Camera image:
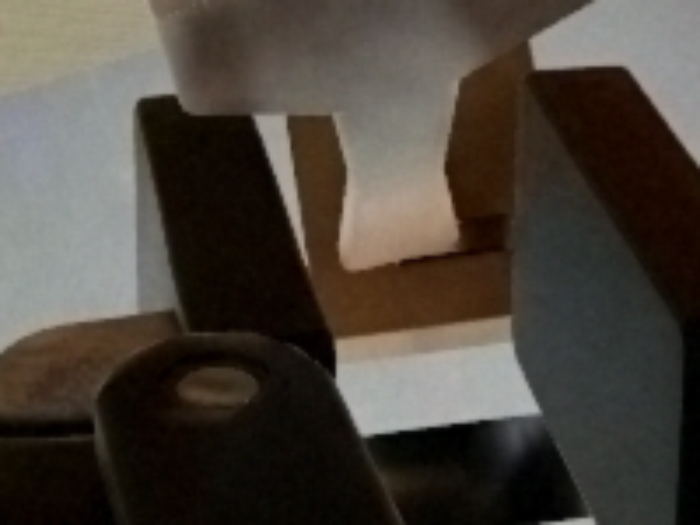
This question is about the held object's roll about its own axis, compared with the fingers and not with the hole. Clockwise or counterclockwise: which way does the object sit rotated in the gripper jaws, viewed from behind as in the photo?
Counterclockwise
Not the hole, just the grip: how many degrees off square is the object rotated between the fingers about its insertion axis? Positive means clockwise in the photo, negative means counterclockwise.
-11°
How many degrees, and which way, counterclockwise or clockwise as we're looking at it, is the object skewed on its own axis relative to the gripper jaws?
11 degrees counterclockwise
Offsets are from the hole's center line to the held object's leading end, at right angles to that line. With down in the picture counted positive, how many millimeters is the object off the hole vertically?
0.7 mm
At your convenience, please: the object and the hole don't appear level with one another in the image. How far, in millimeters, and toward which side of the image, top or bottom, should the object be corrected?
Toward the top, 0.7 mm
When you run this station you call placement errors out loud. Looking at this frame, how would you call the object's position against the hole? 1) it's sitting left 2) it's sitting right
1
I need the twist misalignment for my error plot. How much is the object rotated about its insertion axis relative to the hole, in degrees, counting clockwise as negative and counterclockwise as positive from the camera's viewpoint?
8°
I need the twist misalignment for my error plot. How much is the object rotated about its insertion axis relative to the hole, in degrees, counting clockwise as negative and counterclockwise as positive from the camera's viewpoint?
8°
